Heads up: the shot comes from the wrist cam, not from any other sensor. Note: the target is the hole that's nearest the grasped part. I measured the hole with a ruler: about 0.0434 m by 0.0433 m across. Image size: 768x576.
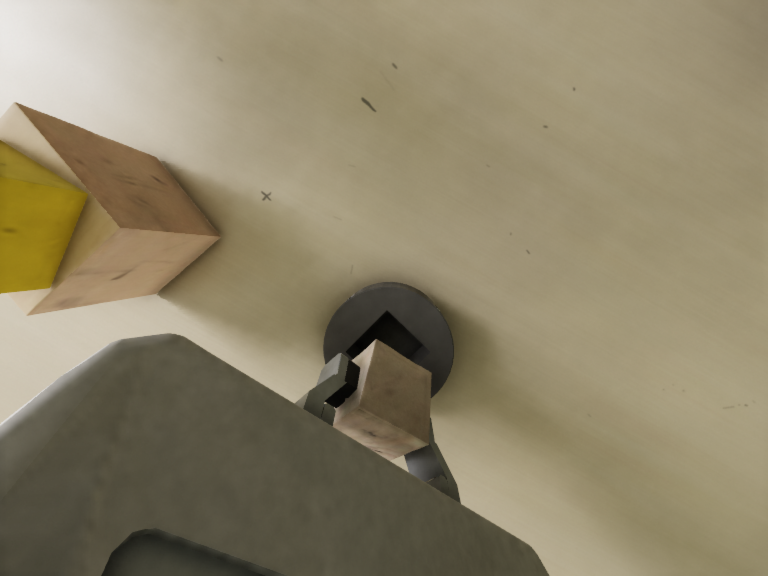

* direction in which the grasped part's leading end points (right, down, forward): [0.17, -0.58, 0.80]
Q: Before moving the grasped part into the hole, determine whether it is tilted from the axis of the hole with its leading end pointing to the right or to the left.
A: right
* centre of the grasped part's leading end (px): [384, 371]
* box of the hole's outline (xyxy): [345, 310, 430, 392]
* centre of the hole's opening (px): [387, 351]
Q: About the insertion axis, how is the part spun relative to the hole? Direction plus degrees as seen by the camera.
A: CCW 5°
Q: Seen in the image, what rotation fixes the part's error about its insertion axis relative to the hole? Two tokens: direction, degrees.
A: clockwise 5
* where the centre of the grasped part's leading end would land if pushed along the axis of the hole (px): [387, 352]
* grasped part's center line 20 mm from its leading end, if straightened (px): [382, 387]
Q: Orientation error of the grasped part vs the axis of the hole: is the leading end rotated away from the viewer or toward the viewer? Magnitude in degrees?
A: toward, 29°
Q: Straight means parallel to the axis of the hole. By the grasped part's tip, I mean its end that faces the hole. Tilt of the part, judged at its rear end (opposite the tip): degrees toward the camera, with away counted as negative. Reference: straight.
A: -29°
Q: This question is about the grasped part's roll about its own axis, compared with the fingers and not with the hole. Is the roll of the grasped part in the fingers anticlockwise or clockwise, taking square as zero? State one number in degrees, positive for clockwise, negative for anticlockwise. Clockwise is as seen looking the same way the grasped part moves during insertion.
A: -8
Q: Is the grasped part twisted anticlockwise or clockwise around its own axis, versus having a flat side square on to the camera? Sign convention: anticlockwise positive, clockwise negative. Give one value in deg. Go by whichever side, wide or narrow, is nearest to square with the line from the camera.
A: -28
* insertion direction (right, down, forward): [0.06, -0.13, 0.99]
